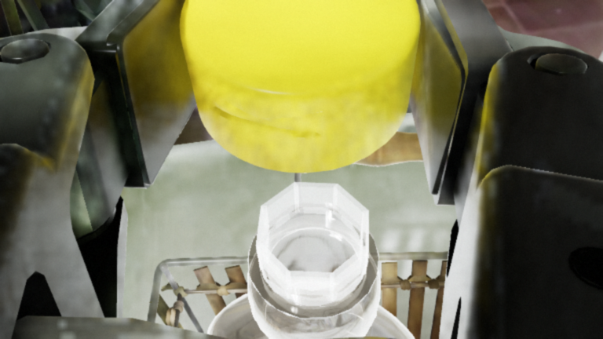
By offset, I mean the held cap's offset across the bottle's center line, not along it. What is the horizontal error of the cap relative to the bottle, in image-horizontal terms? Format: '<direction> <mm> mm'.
left 1.9 mm

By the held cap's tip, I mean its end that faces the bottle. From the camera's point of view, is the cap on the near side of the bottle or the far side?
The near side.

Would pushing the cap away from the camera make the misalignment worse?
No
